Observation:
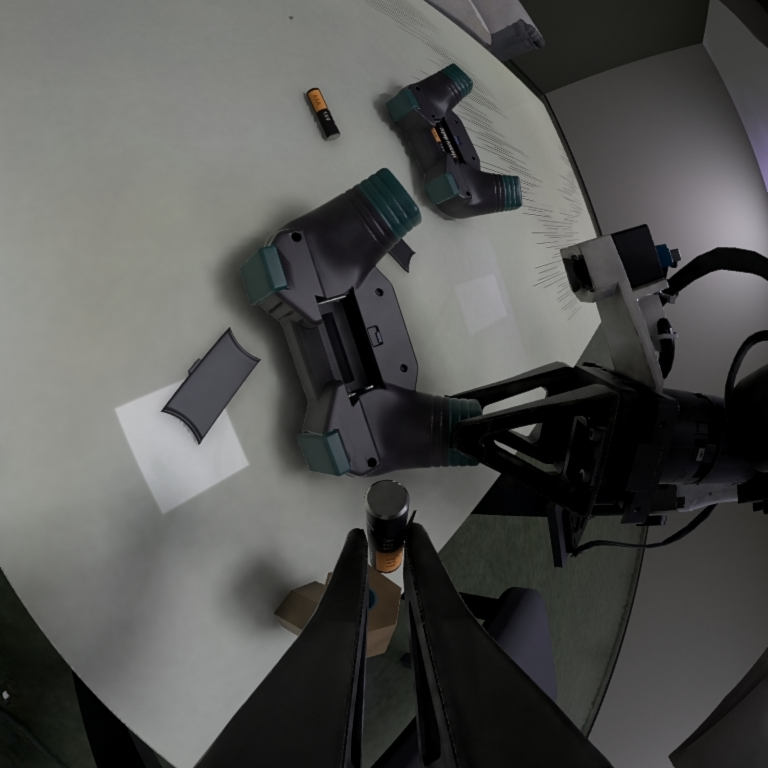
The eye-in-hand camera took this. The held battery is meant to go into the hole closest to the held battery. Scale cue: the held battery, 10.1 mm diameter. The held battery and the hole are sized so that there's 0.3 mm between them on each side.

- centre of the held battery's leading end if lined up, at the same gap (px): (370, 553)
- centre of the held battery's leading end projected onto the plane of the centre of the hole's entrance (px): (373, 604)
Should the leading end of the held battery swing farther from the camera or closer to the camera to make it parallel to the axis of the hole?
closer
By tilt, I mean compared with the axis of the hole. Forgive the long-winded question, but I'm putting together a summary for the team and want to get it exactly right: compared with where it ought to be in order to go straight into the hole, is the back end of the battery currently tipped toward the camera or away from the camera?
Toward
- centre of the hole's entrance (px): (361, 598)
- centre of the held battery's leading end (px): (385, 560)
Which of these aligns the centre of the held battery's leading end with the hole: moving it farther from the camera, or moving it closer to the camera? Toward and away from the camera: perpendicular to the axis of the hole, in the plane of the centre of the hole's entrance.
farther
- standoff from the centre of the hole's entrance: 31.0 mm
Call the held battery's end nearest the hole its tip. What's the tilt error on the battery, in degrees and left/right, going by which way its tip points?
5° right
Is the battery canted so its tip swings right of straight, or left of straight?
Right
